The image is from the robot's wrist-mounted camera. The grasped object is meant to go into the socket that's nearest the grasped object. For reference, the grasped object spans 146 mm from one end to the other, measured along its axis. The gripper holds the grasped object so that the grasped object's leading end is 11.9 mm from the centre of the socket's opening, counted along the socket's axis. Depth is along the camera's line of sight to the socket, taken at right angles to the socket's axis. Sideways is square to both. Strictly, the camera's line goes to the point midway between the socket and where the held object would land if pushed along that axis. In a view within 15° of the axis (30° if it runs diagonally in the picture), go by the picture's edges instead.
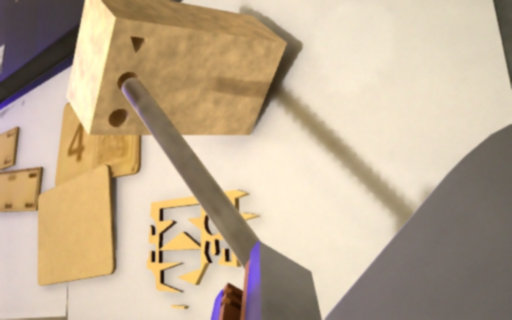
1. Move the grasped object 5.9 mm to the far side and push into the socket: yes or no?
Yes. It's already straight, so go ahead.
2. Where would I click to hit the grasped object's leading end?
x=131, y=86
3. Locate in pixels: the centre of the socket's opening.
x=128, y=81
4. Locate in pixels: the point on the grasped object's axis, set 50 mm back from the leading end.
x=189, y=166
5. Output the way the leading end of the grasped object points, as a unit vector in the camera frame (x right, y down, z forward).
[-0.51, -0.60, 0.62]
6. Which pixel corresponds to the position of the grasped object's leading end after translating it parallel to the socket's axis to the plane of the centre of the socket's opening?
x=120, y=71
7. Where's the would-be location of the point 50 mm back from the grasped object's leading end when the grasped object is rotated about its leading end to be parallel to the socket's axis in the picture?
x=190, y=164
